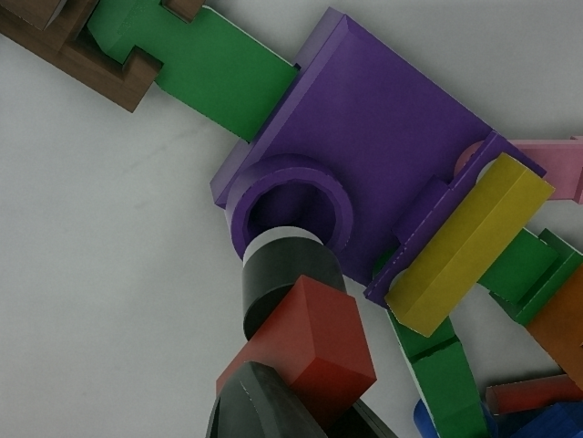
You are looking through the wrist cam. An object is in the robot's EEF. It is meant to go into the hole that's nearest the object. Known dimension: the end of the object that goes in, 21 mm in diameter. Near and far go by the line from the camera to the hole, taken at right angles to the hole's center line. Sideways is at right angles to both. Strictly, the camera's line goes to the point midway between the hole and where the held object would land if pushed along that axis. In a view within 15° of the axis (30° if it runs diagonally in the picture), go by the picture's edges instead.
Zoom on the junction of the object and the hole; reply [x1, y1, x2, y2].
[60, 70, 410, 420]
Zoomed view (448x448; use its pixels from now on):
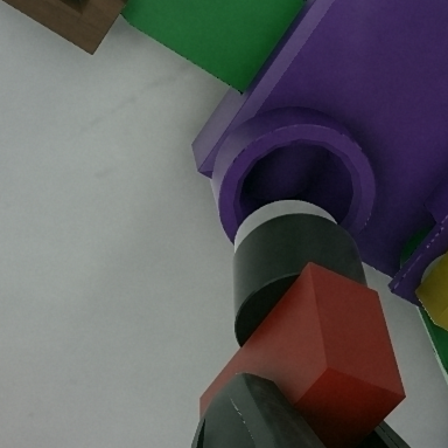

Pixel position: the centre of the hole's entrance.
[298, 200]

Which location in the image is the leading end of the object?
[287, 238]

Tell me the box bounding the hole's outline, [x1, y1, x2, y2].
[237, 142, 358, 254]

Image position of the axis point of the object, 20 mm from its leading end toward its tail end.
[297, 308]

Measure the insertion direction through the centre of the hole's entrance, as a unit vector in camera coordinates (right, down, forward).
[-0.21, -0.43, 0.88]

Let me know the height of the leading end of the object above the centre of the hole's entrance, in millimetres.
12.1 mm

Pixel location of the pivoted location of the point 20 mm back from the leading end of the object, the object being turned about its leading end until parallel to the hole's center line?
[309, 293]

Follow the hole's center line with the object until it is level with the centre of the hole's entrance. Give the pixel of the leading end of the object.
[275, 210]

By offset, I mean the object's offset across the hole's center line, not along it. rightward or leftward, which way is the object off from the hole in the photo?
leftward

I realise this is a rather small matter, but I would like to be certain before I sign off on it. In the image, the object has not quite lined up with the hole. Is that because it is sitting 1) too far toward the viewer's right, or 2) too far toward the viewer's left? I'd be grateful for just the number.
2

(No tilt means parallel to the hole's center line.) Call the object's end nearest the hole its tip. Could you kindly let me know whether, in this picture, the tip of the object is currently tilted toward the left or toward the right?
The tip is tilted toward the right.

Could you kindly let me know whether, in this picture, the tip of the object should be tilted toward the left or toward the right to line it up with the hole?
The tip should be tilted toward the left.

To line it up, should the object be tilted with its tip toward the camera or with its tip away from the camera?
Tilt it 6° with its tip away from the camera.

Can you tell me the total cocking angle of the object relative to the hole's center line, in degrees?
11°
